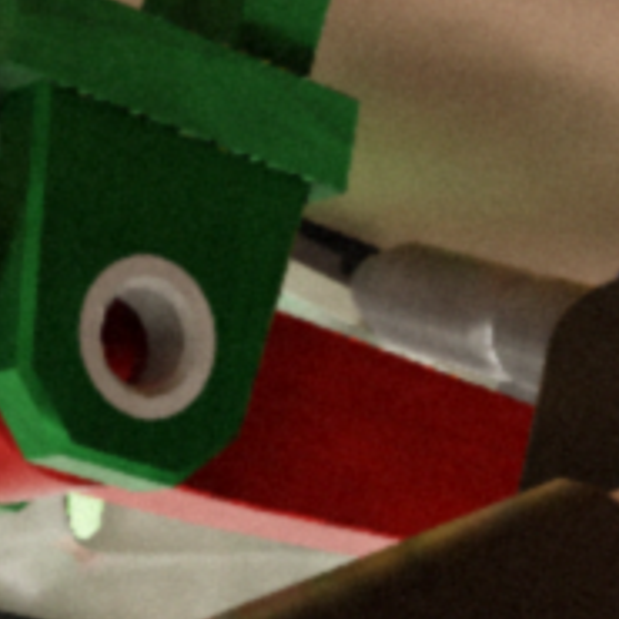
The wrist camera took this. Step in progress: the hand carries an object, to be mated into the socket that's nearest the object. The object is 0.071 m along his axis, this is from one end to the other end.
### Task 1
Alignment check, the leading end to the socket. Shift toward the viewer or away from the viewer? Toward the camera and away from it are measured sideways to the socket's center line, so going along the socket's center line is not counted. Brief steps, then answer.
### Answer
Leading end at (379, 287), socket at (147, 336)
Gap along the axis ≈ 29.3 mm
Pushed straight in, it lands at (122, 344)
Its miss has a component of 26.0 px toward the viewer
Scale that way ≈ 11.34 px/mm
Offset = 26.0 / 11.34 = 2.3 mm
Answer: Away

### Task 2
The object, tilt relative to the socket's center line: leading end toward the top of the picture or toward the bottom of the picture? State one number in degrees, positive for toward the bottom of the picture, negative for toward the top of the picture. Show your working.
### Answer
Leading end at (379, 287)
10 mm back along its center line: (458, 309)
If it were straight, that would be at (479, 264)
The difference has a component of 38.8 px toward the bottom of the picture
At about 15.81 px/mm, that's 38.8 / 15.81 = 2.5 mm
Its tail end leans asin(2.5 / 10) = 14° that way, so its leading end points toward the top of the picture
Answer: -14

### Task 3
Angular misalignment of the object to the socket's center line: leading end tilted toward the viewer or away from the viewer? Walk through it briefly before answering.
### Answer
Leading end at (379, 287)
10 mm back along its center line: (458, 309)
If it were straight, that would be at (479, 264)
The difference has a component of 23.5 px toward the viewer
At about 11.72 px/mm, that's 23.5 / 11.72 = 2.0 mm
Its tail end leans asin(2.0 / 10) = 12° that way, so its leading end points away from the viewer
Answer: Away

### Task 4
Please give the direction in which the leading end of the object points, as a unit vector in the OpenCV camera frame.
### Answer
[-0.59, -0.04, 0.81]
